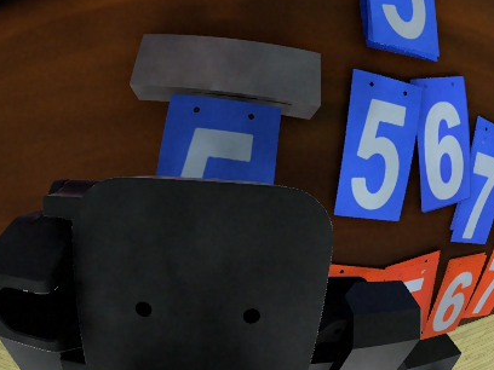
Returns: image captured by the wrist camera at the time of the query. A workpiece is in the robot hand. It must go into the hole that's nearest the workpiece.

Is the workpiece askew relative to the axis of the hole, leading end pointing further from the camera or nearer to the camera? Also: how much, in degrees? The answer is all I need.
1° further

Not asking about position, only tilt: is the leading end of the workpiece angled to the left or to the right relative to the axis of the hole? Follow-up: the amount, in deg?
1° left
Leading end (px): (225,98)
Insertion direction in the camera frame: [0.12, -0.99, 0.08]
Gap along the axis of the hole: 4.0 mm
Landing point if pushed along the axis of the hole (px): (226,93)
